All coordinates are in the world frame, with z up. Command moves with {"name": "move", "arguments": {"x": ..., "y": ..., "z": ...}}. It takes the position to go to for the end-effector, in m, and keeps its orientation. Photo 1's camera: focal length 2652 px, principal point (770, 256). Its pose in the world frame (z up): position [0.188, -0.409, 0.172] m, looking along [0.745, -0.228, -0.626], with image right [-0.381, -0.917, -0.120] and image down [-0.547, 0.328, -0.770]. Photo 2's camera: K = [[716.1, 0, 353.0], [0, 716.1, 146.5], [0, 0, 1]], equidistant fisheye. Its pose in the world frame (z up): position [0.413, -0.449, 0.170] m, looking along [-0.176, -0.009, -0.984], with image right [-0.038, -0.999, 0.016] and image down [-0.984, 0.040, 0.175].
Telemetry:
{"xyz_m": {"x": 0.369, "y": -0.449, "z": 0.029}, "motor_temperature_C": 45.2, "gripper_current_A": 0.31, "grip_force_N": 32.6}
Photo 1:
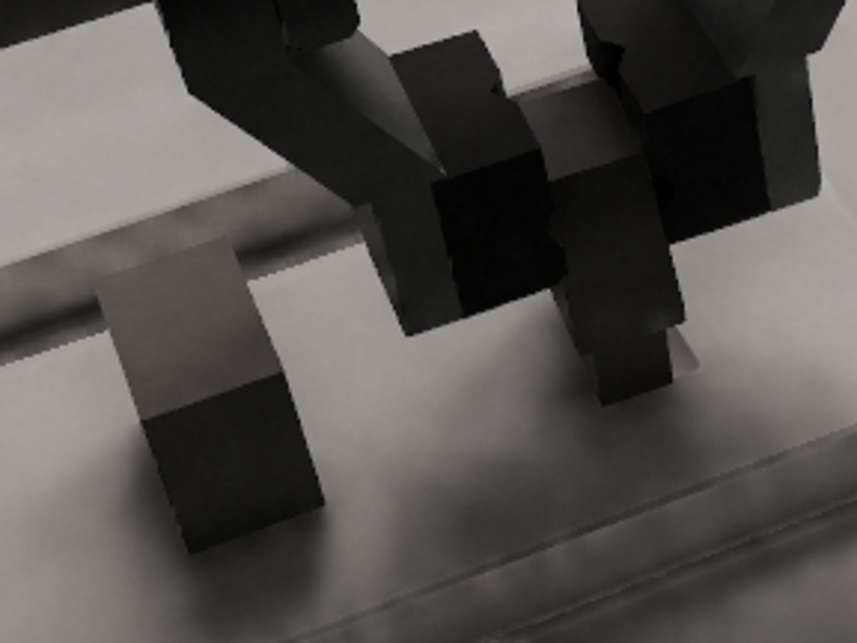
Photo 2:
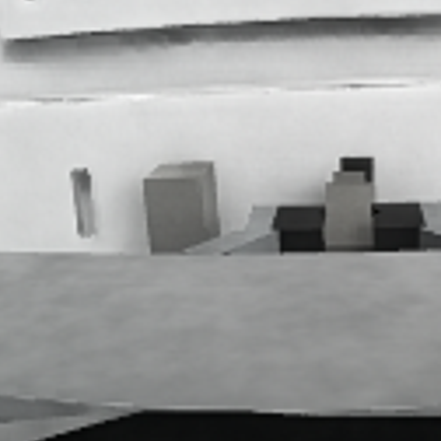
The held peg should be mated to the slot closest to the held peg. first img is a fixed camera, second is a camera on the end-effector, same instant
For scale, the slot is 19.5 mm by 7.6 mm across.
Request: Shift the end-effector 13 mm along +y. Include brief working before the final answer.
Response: Now at {"x": 0.369, "y": -0.449, "z": 0.029}
Move by {"x": 0.000, "y": 0.013, "z": 0.000}
x: 0.369 + 0.000 = 0.369
y: -0.449 + 0.013 = -0.436
z: 0.029 + 0.000 = 0.029
So: {"name": "move", "arguments": {"x": 0.369, "y": -0.436, "z": 0.029}}
